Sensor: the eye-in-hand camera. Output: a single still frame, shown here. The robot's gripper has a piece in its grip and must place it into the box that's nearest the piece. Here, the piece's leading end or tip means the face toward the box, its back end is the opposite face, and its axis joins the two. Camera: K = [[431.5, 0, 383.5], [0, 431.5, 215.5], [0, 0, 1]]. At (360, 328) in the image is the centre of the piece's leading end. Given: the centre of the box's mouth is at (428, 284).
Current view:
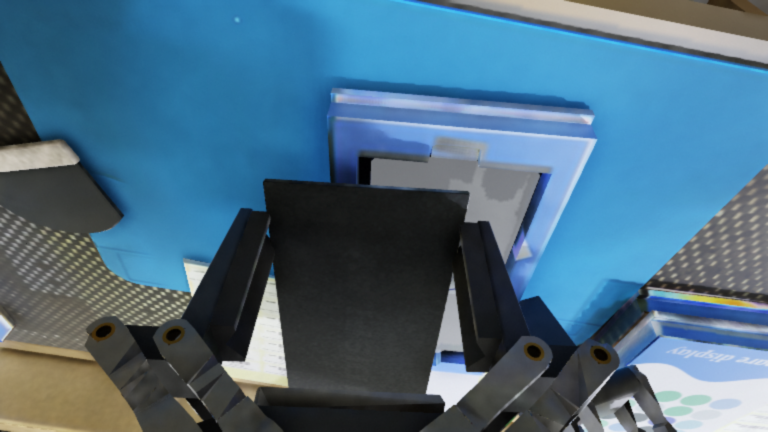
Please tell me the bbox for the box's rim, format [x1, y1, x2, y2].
[355, 147, 545, 363]
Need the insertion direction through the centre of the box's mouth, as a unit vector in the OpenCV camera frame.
[0.08, -0.71, 0.70]
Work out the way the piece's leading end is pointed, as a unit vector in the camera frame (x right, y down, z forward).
[0.02, -0.60, 0.80]
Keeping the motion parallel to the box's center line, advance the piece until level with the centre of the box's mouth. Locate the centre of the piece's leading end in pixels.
(367, 278)
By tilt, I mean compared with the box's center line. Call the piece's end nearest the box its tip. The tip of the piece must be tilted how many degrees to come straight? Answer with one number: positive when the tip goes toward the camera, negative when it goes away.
+9°
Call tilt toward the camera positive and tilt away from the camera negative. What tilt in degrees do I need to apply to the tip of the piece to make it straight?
+9°
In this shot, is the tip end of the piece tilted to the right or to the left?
It's tilted to the left.
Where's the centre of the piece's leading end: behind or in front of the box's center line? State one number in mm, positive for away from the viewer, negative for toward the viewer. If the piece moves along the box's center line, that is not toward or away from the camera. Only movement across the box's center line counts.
-1.1
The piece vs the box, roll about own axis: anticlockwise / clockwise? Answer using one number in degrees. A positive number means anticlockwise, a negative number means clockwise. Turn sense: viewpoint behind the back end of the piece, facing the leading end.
-1
